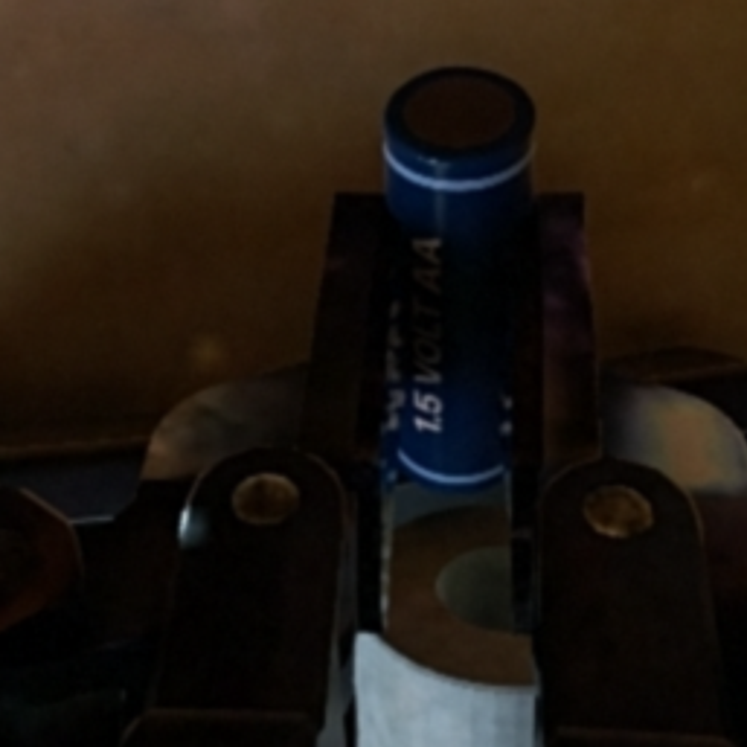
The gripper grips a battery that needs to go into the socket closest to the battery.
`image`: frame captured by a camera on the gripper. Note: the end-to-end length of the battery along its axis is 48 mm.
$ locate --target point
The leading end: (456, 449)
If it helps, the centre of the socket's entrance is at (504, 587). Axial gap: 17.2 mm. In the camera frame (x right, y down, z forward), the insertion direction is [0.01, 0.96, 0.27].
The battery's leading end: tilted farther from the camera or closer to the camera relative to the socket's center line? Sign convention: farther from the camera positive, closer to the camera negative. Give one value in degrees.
20
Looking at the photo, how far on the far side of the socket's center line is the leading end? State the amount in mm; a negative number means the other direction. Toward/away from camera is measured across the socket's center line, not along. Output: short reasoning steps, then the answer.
Leading end at (456, 449), socket at (504, 587)
Gap along the axis ≈ 17.2 mm
Pushed straight in, it lands at (454, 584)
Its miss has a component of 0.1 px farther from the camera
Scale that way ≈ 5.33 px/mm
Offset = 0.1 / 5.33 = 0.0 mm
=> 0.0
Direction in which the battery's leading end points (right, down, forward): [0.05, 0.81, 0.58]
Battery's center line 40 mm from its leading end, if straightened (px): (461, 104)
